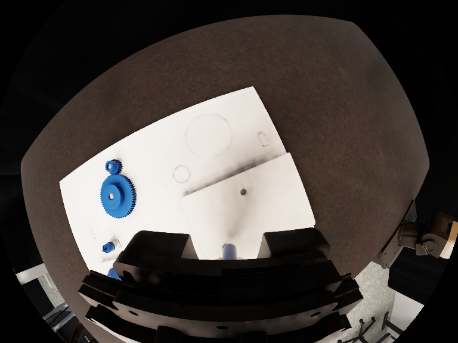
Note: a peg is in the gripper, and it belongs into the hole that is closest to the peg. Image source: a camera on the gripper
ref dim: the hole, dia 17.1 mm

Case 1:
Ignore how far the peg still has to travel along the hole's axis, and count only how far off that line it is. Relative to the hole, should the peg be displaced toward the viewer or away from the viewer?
Away from the viewer
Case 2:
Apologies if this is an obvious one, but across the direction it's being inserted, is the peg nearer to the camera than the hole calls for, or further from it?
nearer
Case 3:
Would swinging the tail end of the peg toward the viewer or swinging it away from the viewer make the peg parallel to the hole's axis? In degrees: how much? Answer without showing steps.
Toward, 4°
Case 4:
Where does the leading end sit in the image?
(229, 250)
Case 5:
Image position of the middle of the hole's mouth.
(228, 248)
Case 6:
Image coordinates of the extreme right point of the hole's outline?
(235, 247)
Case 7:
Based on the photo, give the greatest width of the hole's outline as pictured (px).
14 px
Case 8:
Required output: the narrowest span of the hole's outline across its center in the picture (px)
12 px
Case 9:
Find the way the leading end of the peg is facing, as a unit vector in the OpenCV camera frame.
[0.00, 0.01, 1.00]
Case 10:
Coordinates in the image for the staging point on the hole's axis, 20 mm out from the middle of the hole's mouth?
(230, 255)
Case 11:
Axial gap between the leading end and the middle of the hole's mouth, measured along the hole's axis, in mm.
Can't tell exactly from this far: about 0 to 22 mm. A closer look would help.
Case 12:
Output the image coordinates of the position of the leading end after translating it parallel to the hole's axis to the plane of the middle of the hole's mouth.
(228, 244)
